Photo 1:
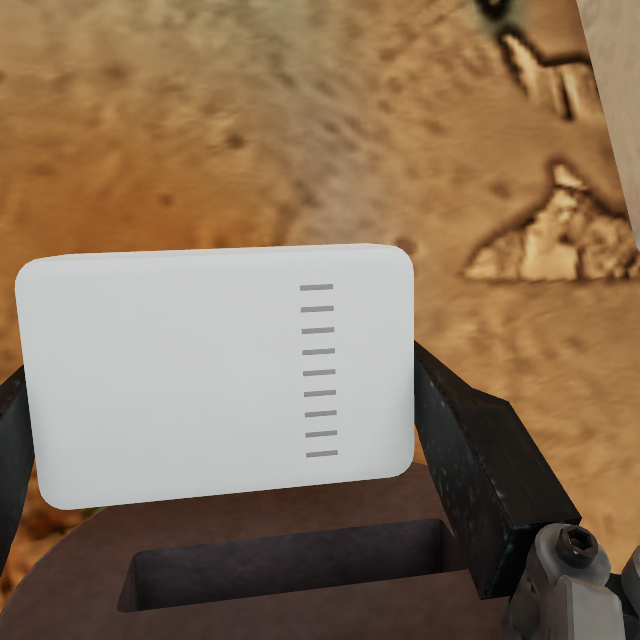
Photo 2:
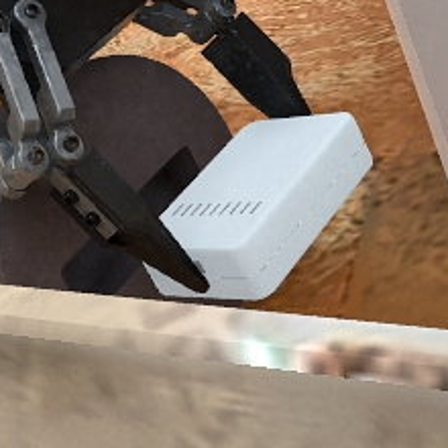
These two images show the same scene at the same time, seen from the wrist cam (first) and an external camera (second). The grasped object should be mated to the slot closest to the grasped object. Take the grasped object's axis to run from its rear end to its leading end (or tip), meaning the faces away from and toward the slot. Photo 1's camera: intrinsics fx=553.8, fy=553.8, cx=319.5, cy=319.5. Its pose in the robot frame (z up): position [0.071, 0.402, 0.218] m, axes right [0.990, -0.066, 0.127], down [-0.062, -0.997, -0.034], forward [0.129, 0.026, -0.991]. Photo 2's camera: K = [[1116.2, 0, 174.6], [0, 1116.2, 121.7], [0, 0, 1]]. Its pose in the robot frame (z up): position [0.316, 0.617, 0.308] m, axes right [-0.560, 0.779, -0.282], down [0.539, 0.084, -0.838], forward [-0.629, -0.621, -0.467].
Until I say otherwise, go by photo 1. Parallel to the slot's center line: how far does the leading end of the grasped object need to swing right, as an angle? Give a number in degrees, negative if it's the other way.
1
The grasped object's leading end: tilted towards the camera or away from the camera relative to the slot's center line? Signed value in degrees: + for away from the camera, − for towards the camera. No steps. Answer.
-1
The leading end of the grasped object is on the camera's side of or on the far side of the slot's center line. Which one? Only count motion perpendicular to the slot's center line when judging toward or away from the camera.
camera's side
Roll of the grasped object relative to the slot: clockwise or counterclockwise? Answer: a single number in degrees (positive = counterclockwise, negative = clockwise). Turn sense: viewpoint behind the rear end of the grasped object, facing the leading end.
1
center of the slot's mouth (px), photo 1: (297, 559)
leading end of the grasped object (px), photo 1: (236, 475)
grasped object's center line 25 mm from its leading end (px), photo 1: (230, 370)
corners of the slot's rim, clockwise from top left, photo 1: (134, 551), (440, 517), (475, 568), (113, 614)
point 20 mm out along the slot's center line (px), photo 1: (293, 483)
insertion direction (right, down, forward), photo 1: [0.04, 0.98, 0.17]
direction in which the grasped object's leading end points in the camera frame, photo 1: [0.03, 0.99, 0.16]
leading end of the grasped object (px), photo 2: (203, 204)
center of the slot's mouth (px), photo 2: (139, 228)
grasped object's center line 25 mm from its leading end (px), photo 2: (254, 202)
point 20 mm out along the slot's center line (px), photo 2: (177, 227)
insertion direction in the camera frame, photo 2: [-0.71, 0.09, 0.70]
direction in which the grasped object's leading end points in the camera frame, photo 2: [-0.71, 0.07, 0.70]
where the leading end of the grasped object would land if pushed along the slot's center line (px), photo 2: (158, 206)
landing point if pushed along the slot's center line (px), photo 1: (243, 568)
